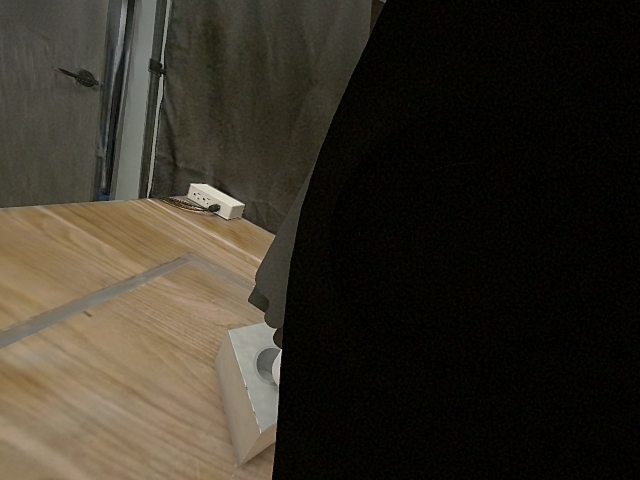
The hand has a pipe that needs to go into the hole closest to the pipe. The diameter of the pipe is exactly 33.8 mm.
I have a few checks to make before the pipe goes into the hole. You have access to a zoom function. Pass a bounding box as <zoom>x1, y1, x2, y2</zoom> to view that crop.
<zoom>230, 300, 350, 420</zoom>
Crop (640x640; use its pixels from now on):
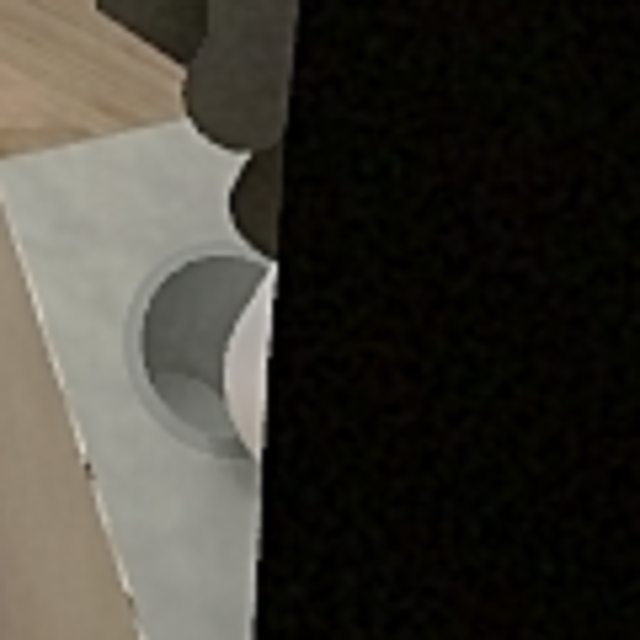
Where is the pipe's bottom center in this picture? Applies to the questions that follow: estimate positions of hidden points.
(314, 378)
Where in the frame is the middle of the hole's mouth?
(231, 340)
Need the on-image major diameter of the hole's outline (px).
188 px
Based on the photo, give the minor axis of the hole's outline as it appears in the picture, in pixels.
171 px
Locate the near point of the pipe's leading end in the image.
(264, 469)
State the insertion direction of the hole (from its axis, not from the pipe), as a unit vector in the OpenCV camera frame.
[-0.44, 0.84, 0.32]
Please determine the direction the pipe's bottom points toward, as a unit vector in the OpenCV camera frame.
[-0.44, 0.79, 0.42]
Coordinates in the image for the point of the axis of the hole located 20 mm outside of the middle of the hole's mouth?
(270, 272)
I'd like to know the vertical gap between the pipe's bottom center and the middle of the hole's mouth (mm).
16.1 mm
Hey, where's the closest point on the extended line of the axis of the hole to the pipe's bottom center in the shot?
(262, 286)
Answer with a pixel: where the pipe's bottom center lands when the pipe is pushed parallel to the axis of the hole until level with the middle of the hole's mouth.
(280, 433)
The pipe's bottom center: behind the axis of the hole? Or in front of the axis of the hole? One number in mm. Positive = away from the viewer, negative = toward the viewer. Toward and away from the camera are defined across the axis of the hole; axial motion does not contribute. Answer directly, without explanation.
-8.9
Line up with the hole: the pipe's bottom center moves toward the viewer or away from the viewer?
Away
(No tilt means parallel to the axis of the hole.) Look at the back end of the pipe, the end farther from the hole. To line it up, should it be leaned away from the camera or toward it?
Away
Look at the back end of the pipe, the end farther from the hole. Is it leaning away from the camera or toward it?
Toward it
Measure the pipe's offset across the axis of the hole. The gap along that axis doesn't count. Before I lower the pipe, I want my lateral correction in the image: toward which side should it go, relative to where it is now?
The left.
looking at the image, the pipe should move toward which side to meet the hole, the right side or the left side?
the left side
